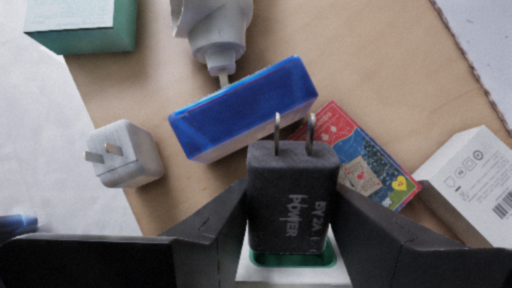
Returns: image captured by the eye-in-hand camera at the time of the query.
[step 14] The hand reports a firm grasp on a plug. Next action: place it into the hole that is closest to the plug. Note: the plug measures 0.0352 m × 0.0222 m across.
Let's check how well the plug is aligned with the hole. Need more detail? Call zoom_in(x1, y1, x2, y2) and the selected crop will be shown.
zoom_in(140, 8, 420, 288)
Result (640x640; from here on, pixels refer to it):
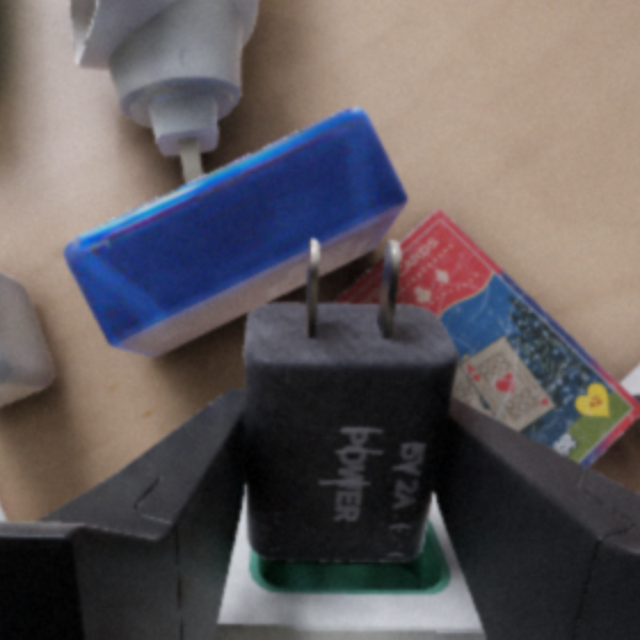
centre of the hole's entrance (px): (345, 544)
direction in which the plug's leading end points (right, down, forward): [0.00, 0.89, 0.45]
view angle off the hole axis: 49°
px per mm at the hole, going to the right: 4.8
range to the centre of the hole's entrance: 12.6 cm
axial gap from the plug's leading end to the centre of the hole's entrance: 5.3 mm
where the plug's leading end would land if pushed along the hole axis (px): (330, 540)
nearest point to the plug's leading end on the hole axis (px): (346, 524)
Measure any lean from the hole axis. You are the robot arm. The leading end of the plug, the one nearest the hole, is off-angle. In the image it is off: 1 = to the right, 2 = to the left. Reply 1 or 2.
2
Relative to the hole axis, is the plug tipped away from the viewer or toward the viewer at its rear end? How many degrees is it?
8° toward
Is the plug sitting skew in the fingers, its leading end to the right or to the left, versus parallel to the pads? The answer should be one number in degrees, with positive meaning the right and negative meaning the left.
0
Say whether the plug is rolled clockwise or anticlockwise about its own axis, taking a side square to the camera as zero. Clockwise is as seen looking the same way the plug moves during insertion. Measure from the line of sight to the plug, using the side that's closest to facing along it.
anticlockwise
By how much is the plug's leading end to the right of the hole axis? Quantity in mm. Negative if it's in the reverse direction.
-3.0
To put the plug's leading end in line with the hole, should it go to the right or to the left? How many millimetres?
3.0 mm right
